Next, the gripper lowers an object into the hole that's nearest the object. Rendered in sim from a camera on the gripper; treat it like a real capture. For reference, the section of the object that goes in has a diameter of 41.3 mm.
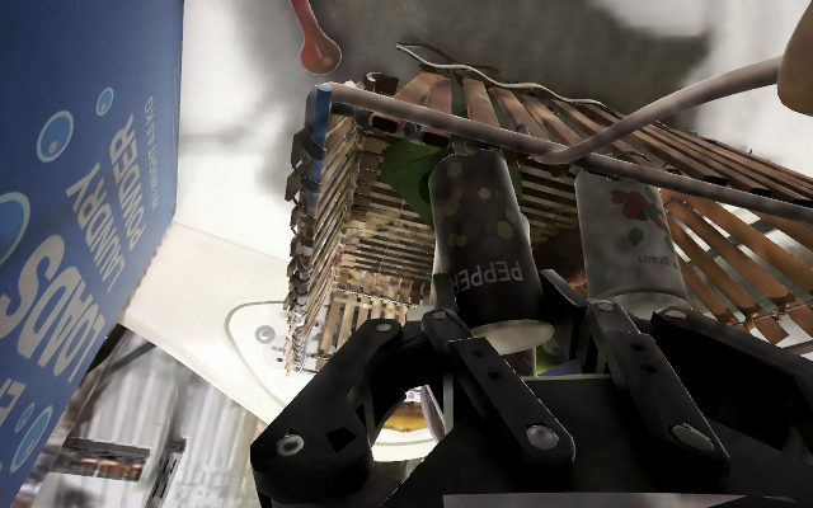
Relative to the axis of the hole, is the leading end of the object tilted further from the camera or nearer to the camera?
Nearer
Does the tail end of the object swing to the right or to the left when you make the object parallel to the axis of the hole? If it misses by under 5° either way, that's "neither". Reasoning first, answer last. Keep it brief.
Leading end at (466, 175)
50 mm back along its center line: (485, 257)
If it were straight, that would be at (462, 255)
The difference has a component of 22.9 px to the right
At about 2.22 px/mm, that's 22.9 / 2.22 = 10.3 mm
Its tail end leans asin(10.3 / 50) = 12° that way, so its leading end points to the left
So: Left
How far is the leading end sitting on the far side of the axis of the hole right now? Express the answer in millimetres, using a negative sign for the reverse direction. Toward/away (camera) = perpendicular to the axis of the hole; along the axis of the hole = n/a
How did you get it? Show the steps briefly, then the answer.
Leading end at (466, 175), hole at (453, 189)
Gap along the axis ≈ 9.1 mm
Pushed straight in, it lands at (467, 162)
Its miss has a component of 27.3 px nearer to the camera
Scale that way ≈ 1.26 px/mm
Offset = 27.3 / 1.26 = 21.7 mm
So: -21.7
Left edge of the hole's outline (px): (417, 188)
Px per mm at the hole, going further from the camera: 1.2
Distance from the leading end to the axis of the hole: 22.7 mm
